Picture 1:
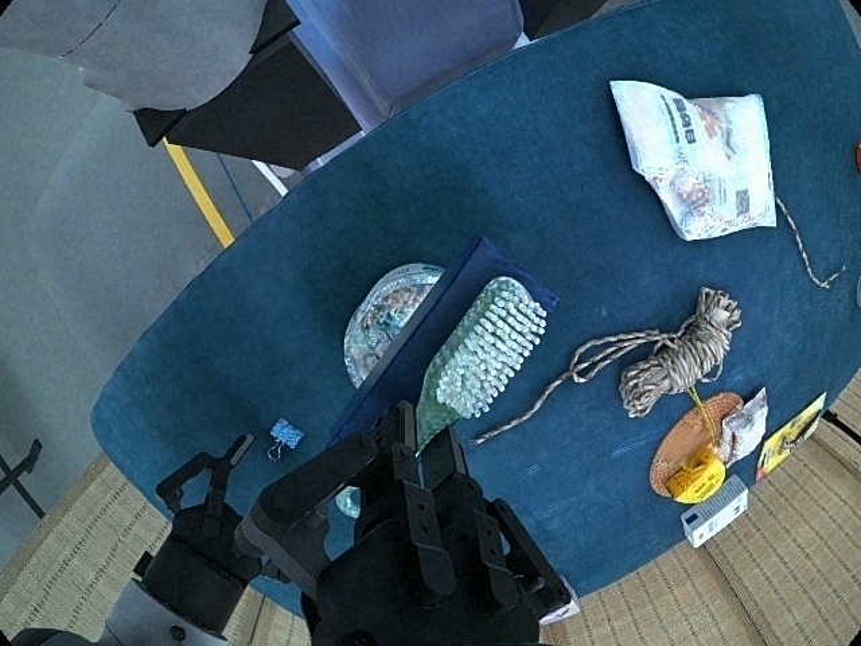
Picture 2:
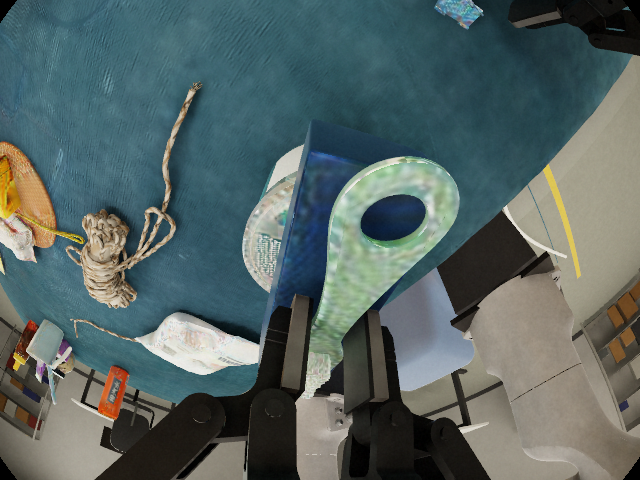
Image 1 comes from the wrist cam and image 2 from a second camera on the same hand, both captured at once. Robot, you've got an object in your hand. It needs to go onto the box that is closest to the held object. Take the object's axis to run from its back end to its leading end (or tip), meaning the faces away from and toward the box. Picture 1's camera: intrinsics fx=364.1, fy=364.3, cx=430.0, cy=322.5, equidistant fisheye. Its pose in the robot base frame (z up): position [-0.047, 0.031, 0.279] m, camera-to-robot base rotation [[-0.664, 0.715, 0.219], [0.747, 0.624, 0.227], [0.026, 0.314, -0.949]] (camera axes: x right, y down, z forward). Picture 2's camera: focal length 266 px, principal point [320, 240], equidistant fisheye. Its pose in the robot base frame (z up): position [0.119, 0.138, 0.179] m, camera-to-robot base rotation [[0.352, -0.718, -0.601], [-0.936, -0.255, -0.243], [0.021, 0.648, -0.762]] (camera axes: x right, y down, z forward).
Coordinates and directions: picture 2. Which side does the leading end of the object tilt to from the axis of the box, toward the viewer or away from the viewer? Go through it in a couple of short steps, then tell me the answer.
If it were straight, the object would be seen about 59° from end-on
It's seen about 64° from end-on
Its back end leans 64 - 59 = 5° away from the viewer, so its leading end points toward the viewer
=> Toward
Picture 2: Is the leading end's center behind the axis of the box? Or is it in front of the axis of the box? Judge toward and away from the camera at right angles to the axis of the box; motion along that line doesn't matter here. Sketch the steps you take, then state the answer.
Picture 2: leading end at [323, 328], box at [325, 315]
Picture 1: leading end at [427, 417], box at [432, 386]
Let g be the gap along the axis, d the offset away from picture 2's camera, and s the offset to the right in picture 2
s ≈ -1.1 mm
In picture 2 it looks 5.4 mm out along the axis: 0.84 g + 0.55 d = 5.4
In picture 1 it looks 15.6 mm out along the axis: 0.48 g - 0.81 d - 0.33 s = 15.6
Solving: g = 13.5 mm, d = -10.8 mm
=> In front
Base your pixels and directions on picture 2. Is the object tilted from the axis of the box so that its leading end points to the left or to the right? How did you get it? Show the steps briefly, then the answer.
Leading end at [323, 328]
10 mm back along its center line: [322, 350]
If it were straight, that would be at [323, 349]
The difference has a component of 1.2 px to the left
At about 2.52 px/mm, that's 1.2 / 2.52 = 0.5 mm
Its back end leans asin(0.5 / 10) = 3° that way, so its leading end points to the right
=> Right
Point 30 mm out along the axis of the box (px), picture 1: [433, 417]
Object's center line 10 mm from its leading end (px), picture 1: [429, 427]
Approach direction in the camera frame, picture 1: [-0.03, -0.31, 0.95]
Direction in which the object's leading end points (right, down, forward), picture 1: [-0.10, -0.25, 0.96]
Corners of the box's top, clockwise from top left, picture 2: [308, 146], [461, 191], [331, 375], [258, 367]
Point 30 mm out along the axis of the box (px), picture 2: [327, 373]
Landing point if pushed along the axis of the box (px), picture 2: [322, 302]
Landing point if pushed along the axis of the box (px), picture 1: [427, 403]
